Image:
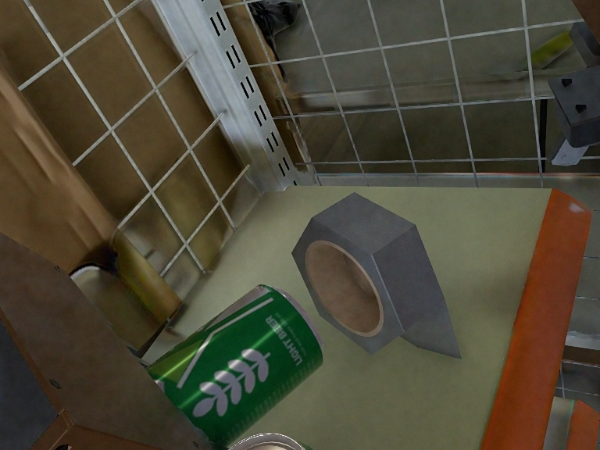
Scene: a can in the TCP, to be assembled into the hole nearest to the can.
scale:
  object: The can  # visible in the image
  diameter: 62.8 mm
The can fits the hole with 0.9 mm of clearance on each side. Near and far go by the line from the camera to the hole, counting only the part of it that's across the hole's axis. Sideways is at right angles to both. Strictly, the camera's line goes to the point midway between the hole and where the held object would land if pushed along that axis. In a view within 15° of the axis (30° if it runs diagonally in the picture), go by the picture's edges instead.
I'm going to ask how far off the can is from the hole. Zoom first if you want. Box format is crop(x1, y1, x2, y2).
crop(110, 140, 420, 450)
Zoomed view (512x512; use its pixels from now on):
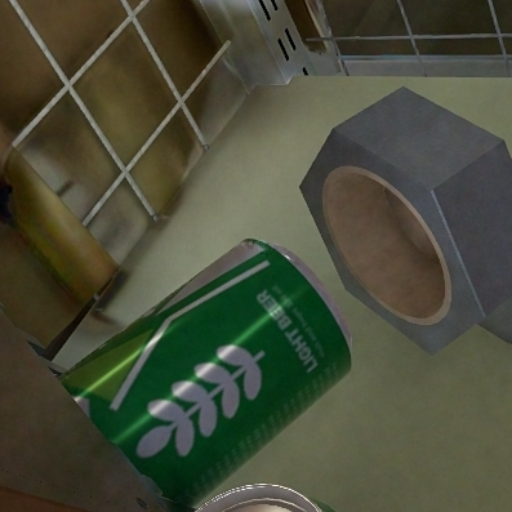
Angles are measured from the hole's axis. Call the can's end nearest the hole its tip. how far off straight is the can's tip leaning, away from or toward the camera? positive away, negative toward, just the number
-5.3°
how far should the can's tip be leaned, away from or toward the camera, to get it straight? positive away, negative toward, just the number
+5.3°
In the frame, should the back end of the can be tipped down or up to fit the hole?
up
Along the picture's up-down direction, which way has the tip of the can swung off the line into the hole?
Upward
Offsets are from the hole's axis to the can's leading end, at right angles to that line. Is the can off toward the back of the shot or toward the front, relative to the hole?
Toward the back
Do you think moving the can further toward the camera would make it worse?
No
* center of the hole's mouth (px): (382, 246)
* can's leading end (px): (307, 296)
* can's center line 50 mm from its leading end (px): (201, 381)
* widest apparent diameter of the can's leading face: 139 px
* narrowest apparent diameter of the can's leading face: 43 px
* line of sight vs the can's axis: 71.9°
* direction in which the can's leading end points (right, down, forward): [0.74, -0.53, 0.41]
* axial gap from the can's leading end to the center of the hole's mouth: 35.4 mm
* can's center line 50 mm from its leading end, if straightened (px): (199, 373)
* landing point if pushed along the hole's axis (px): (374, 249)
